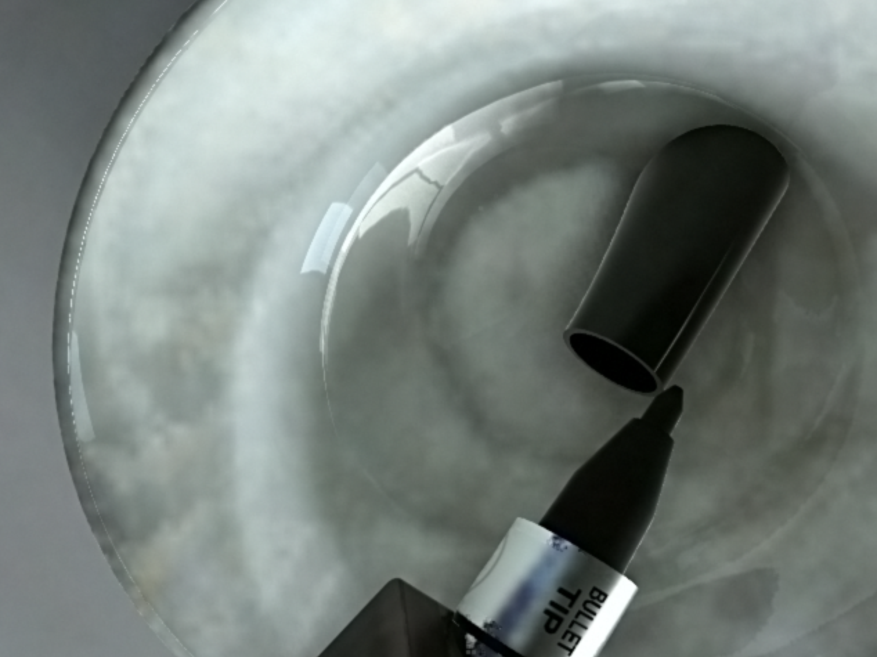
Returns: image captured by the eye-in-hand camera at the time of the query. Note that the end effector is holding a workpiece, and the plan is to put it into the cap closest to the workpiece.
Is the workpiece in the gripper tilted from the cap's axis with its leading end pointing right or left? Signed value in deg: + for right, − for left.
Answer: 1.0
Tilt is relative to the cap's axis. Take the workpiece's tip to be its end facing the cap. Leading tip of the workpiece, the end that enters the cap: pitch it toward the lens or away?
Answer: Toward the lens
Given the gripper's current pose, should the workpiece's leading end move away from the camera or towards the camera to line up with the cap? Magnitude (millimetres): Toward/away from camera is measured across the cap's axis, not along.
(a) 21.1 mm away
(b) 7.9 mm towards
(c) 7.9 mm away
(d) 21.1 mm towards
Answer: c
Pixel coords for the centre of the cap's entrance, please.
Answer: (612, 363)
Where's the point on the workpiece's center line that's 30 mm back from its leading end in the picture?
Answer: (547, 601)
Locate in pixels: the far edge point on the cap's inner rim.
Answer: (606, 377)
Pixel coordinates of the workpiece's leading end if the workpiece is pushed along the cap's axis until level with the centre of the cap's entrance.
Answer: (682, 380)
